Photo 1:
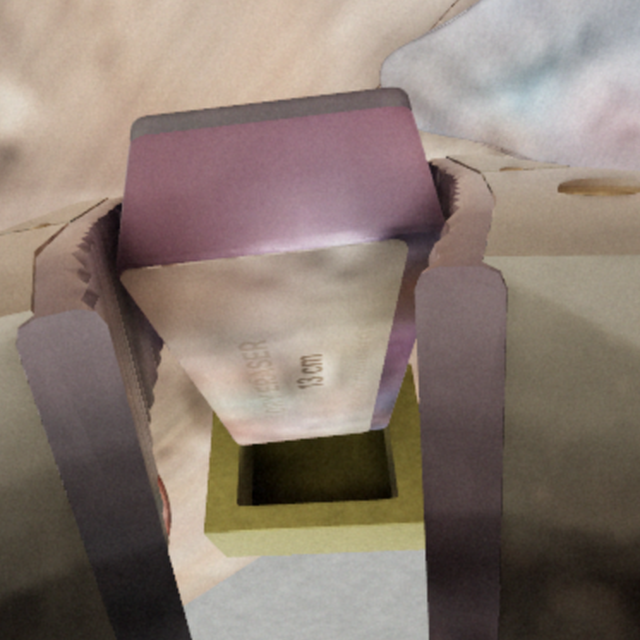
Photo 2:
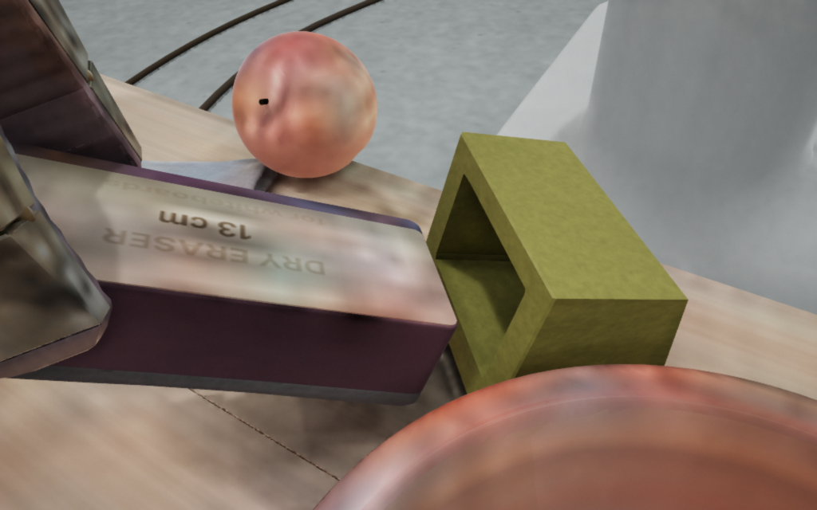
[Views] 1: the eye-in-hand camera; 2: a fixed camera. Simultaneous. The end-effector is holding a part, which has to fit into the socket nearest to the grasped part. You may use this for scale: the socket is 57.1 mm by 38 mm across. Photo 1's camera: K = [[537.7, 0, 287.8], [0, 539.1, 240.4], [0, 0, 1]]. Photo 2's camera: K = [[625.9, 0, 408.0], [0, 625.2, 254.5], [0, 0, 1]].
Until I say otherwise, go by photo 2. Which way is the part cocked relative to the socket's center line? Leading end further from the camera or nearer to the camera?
Further

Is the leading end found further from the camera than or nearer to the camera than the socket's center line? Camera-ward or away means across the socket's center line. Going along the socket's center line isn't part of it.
Further

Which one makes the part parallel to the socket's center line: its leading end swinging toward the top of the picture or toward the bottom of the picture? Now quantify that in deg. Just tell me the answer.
Up, 7°

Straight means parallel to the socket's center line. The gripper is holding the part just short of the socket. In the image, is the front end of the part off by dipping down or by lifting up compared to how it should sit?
down

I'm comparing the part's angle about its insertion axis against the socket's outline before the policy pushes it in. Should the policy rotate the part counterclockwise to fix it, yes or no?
No.

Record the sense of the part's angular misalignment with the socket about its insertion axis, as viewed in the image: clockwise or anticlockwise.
anticlockwise

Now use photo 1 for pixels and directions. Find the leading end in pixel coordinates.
(307, 390)

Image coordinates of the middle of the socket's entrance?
(314, 447)

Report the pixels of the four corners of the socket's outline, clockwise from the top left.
(241, 403), (384, 394), (399, 498), (236, 506)

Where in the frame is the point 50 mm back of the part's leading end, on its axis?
(299, 339)

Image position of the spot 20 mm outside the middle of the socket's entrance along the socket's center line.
(310, 427)

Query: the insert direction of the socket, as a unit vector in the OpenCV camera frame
[0.11, 0.64, 0.76]

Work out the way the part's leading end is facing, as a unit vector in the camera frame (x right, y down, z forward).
[0.07, 0.53, 0.84]

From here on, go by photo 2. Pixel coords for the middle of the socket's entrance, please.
(473, 271)

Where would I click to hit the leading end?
(418, 308)

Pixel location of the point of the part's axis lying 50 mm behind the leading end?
(265, 287)

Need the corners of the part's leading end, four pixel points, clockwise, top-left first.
(419, 221), (462, 326), (417, 406), (386, 296)

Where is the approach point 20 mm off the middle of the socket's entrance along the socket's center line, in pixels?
(413, 270)

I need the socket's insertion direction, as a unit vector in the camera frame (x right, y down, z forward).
[0.95, 0.03, 0.32]

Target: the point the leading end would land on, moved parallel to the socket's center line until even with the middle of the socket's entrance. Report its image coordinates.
(459, 309)

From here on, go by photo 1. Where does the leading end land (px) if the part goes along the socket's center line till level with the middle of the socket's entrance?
(310, 406)

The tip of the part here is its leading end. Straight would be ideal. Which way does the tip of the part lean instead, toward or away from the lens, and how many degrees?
Away from the lens, 8°

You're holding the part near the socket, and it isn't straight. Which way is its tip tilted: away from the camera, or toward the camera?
away
